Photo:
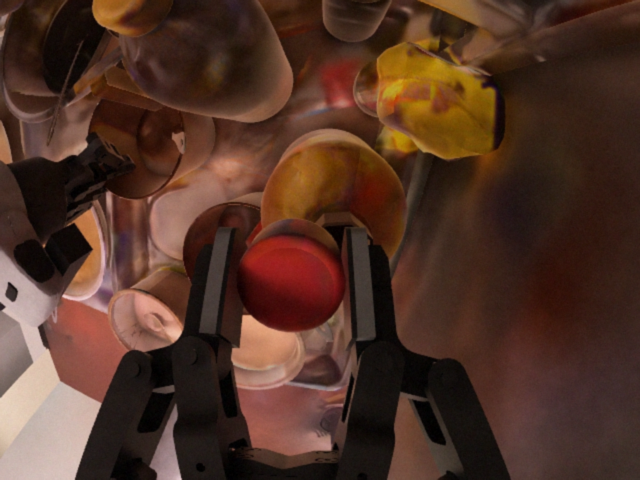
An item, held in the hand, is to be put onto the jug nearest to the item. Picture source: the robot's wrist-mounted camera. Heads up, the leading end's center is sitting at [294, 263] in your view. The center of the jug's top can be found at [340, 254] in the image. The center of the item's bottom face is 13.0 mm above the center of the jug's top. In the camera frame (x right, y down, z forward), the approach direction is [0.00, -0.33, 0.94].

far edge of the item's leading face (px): [295, 304]
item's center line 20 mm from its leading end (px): [290, 286]
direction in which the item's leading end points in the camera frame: [-0.02, -0.30, 0.95]
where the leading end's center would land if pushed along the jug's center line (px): [296, 251]
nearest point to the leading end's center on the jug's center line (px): [342, 266]
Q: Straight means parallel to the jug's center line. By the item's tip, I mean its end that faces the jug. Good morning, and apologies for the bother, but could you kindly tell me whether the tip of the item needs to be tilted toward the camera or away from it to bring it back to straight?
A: Toward
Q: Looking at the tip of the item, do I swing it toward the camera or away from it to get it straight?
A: Toward
